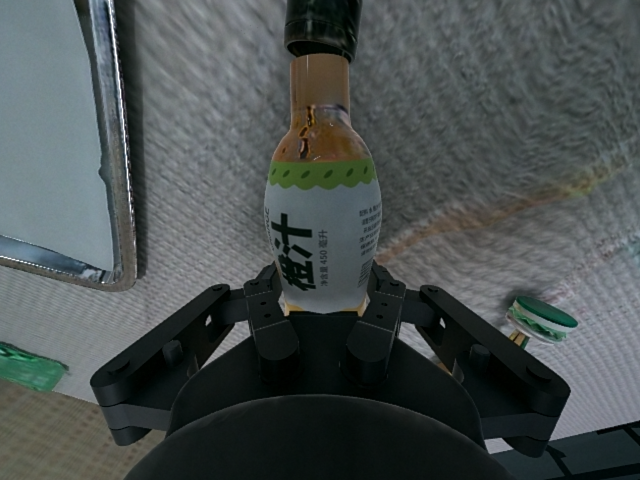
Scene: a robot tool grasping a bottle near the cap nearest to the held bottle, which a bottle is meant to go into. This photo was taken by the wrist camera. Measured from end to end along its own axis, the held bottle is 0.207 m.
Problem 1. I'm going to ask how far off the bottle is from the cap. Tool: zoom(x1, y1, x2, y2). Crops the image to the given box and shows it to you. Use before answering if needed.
zoom(200, 0, 520, 320)
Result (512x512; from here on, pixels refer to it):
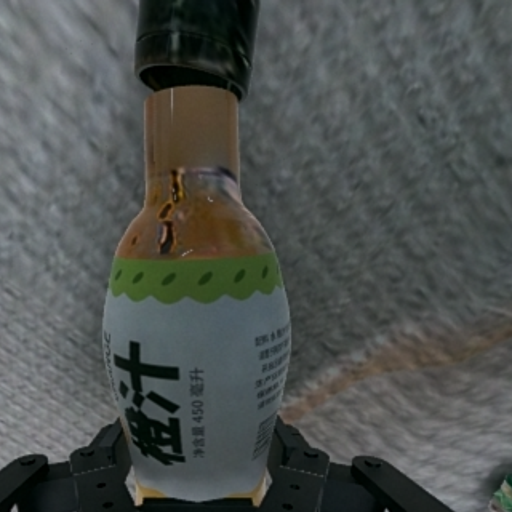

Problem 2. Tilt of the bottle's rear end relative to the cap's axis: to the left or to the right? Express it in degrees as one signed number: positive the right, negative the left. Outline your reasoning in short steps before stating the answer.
Leading end at (190, 103)
50 mm back along its center line: (195, 287)
If it were straight, that would be at (170, 285)
The difference has a component of 24.3 px to the right
At about 2.81 px/mm, that's 24.3 / 2.81 = 8.6 mm
Its rear end leans asin(8.6 / 50) = 10° that way, so its leading end points to the left
Answer: 10

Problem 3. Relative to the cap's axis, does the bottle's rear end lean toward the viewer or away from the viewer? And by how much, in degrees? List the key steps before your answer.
If it were straight, the bottle would be seen about 78° from end-on
It's seen about 76° from end-on
Its rear end leans 78 - 76 = 2° toward the viewer, so its leading end points away from the viewer
Answer: 2° toward
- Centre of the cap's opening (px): (191, 88)
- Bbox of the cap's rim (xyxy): [139, 64, 242, 105]
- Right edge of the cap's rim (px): (242, 98)
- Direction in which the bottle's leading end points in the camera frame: [-0.03, -0.89, -0.46]
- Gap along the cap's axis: 3.3 mm
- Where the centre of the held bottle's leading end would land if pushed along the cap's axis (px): (192, 87)
